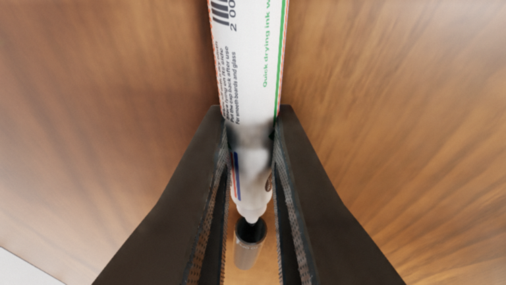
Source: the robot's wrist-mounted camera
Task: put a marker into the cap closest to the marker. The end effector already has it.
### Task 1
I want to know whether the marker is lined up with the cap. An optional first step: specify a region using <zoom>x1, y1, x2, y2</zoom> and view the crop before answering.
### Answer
<zoom>210, 180, 310, 280</zoom>
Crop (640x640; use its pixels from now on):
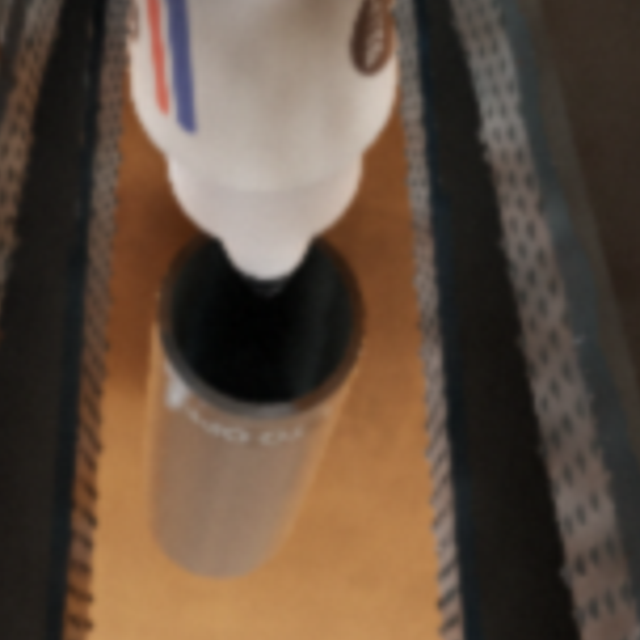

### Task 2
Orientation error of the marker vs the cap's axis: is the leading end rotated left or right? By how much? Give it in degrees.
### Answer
Right, 6 degrees

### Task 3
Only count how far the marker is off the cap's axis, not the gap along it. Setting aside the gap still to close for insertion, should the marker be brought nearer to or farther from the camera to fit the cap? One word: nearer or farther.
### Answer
nearer

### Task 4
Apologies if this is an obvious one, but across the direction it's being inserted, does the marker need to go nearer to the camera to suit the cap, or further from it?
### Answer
nearer

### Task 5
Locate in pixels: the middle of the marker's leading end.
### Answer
x=267, y=282

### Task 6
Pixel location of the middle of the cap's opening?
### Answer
x=261, y=312

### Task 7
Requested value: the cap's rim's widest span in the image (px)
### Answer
185 px

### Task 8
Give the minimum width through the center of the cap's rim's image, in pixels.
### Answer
175 px

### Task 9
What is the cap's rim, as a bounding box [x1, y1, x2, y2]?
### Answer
[169, 226, 353, 405]

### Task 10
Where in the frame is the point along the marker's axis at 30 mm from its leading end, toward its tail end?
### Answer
x=263, y=49

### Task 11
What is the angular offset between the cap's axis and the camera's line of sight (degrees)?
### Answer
25 degrees

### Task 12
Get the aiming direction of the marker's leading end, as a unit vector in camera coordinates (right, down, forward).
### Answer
[0.00, 0.69, 0.72]

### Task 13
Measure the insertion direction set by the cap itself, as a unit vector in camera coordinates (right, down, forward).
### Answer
[-0.10, 0.68, 0.73]

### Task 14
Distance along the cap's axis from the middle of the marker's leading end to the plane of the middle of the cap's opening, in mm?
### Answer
1 mm

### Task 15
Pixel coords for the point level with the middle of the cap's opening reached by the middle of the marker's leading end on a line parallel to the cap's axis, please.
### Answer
x=265, y=291
